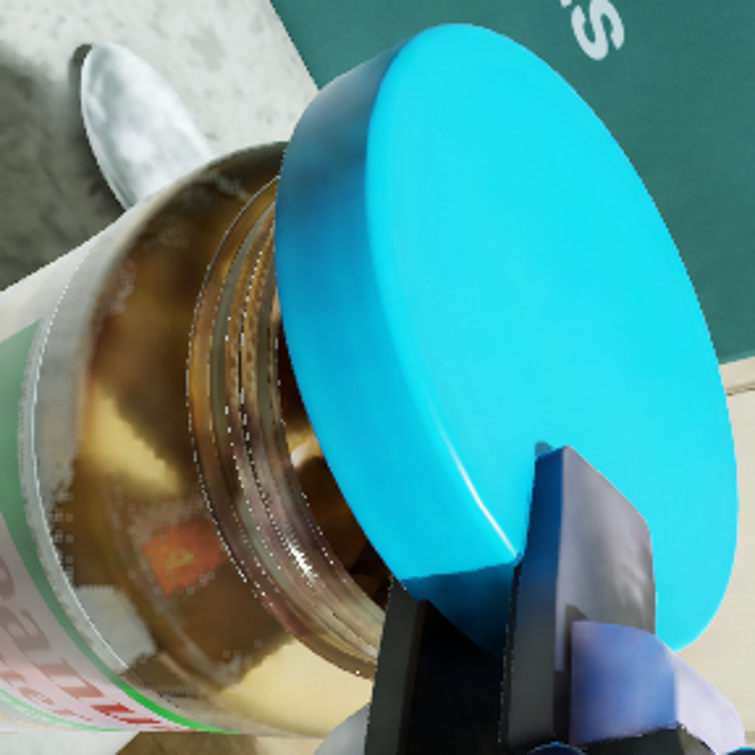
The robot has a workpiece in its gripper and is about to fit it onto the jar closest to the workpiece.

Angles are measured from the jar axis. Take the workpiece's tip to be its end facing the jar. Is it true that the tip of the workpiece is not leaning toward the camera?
No

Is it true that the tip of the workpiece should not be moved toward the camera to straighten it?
Yes

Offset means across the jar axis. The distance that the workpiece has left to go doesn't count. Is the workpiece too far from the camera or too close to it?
Too close to the camera, by 6.6 mm.

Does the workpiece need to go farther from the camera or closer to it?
Farther from the camera, by 6.6 mm.

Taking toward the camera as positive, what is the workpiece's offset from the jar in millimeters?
6.6 mm

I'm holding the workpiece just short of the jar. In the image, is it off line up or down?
up

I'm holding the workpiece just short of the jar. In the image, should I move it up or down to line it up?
down

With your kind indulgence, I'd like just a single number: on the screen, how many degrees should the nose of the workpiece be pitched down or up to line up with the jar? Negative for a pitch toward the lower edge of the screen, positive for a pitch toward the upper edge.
+5°

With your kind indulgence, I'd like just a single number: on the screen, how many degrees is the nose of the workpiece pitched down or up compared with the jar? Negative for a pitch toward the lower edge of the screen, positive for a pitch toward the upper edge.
-5°
